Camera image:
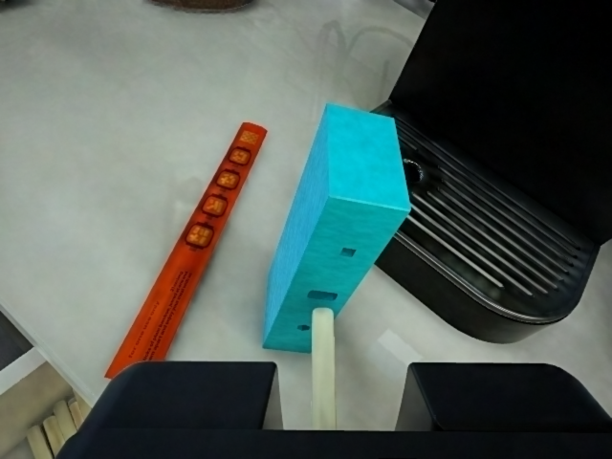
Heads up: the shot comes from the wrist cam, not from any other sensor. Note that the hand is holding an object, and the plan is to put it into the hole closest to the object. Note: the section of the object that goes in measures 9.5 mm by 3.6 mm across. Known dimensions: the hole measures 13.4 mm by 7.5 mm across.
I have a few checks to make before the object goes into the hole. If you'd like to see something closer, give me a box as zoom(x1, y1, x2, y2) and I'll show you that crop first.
zoom(250, 270, 380, 400)
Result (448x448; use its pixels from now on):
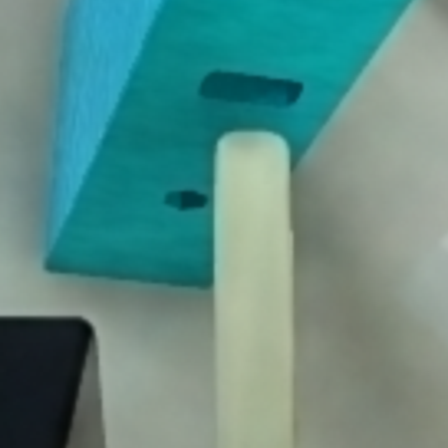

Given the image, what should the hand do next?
Twist the object 14° clockwise, as seen from its rear end. Then guide it straight in.
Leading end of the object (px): [251, 134]
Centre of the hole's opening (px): [250, 89]
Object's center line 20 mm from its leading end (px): [253, 287]
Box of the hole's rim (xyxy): [198, 71, 302, 107]
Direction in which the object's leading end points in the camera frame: [0.01, -0.80, 0.59]
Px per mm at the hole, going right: 7.6
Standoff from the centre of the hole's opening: 6.7 mm
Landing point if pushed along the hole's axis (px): [251, 88]
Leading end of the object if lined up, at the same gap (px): [251, 135]
